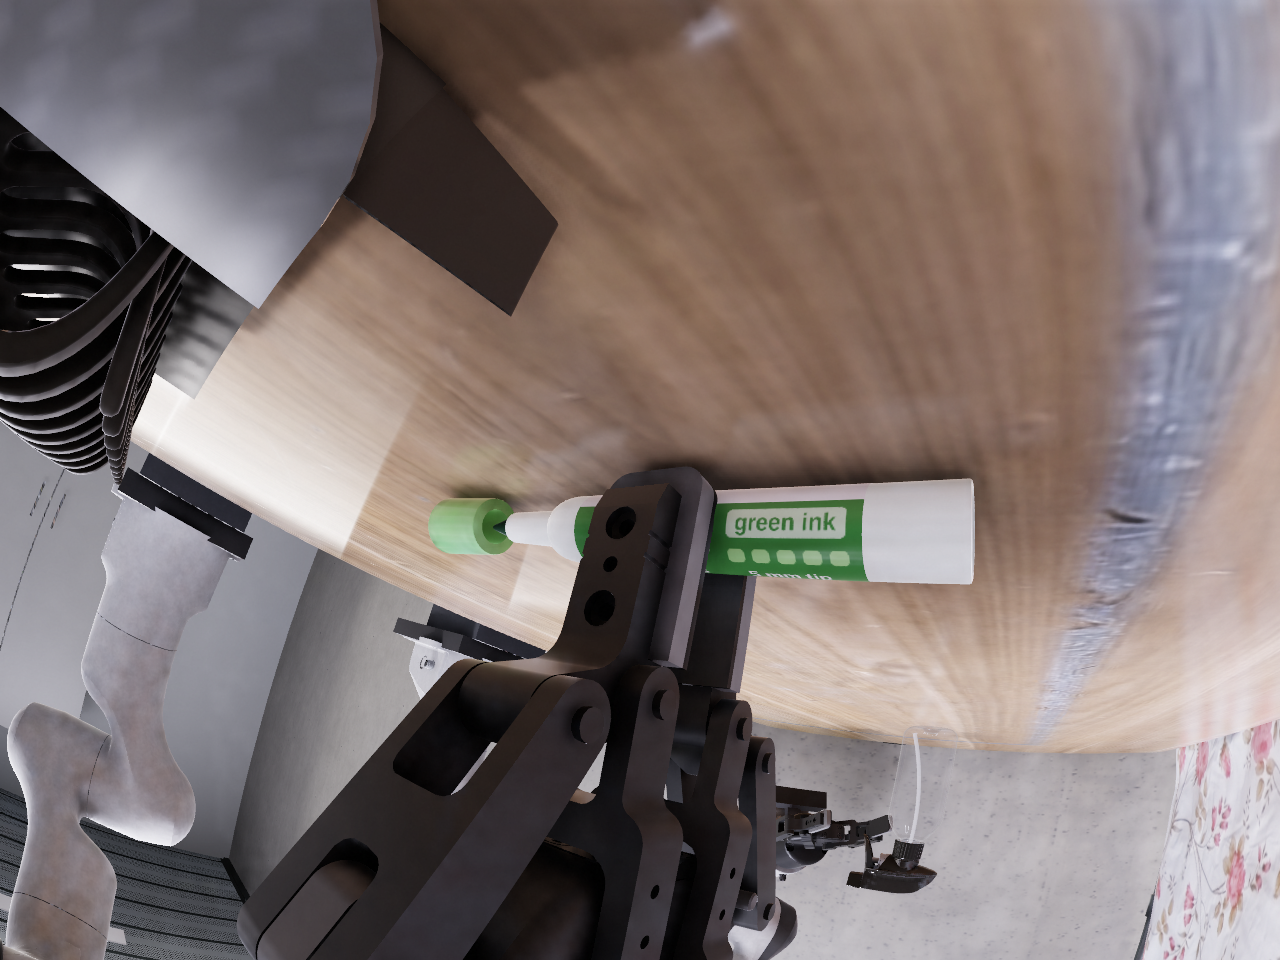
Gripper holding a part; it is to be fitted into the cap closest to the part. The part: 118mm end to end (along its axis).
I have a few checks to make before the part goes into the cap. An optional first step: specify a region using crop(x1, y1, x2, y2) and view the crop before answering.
crop(460, 450, 590, 580)
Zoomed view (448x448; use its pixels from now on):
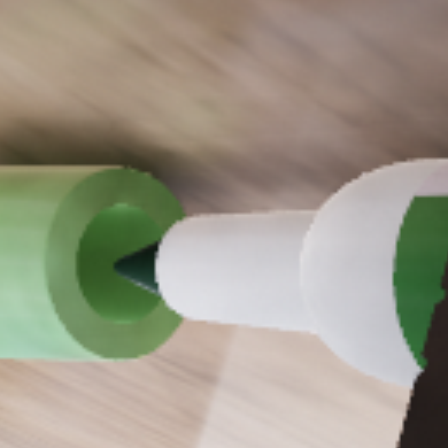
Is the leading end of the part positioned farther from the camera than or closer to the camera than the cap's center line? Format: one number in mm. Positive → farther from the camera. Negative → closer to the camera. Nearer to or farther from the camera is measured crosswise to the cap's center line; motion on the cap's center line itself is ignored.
-0.4
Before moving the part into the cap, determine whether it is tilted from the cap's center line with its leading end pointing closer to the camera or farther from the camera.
Closer
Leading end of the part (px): [127, 266]
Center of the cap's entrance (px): [123, 264]
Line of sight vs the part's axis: 40 degrees
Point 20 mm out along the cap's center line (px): [289, 265]
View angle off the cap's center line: 38 degrees
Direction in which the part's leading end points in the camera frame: [-0.82, 0.04, 0.57]
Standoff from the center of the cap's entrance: 1.1 mm
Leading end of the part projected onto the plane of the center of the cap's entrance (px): [119, 266]
